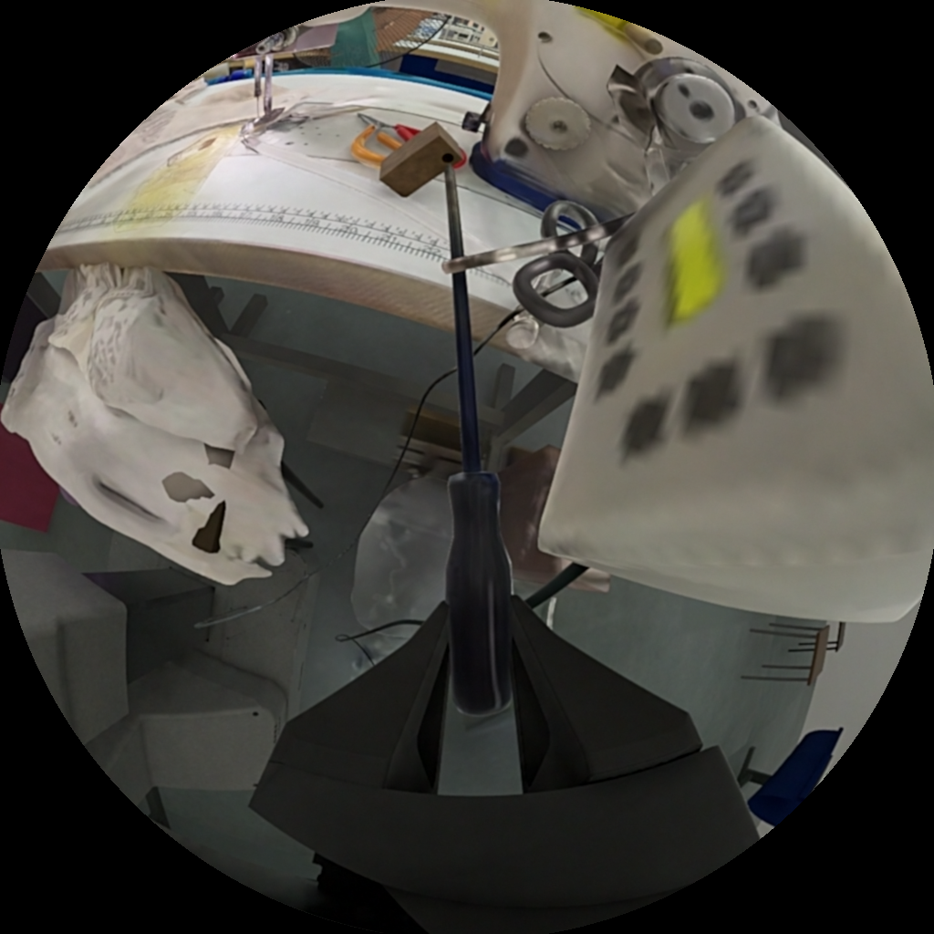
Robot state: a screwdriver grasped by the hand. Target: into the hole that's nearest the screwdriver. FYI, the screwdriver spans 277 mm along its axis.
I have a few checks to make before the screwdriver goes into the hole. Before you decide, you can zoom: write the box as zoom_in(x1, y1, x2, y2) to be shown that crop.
zoom_in(400, 110, 500, 210)
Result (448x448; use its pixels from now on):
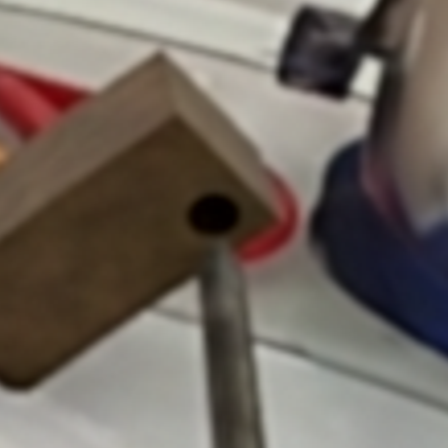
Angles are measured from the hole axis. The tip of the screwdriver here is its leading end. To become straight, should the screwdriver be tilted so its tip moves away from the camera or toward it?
It should be tilted so its tip moves away from the camera.
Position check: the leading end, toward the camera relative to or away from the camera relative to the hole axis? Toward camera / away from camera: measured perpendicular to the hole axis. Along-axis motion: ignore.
Away
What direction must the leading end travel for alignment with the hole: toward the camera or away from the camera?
Toward
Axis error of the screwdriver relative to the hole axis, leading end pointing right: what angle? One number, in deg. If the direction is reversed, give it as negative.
4.3
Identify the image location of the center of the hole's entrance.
[213, 215]
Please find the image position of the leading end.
[218, 243]
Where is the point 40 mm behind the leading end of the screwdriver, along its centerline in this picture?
[227, 385]
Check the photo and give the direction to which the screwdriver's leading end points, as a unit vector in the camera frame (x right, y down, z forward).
[-0.06, -0.99, 0.15]
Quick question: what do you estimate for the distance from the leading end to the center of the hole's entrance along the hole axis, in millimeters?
3 mm
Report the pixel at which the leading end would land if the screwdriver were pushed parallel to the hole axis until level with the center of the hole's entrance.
[216, 235]
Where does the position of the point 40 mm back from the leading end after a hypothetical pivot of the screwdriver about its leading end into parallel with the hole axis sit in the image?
[249, 368]
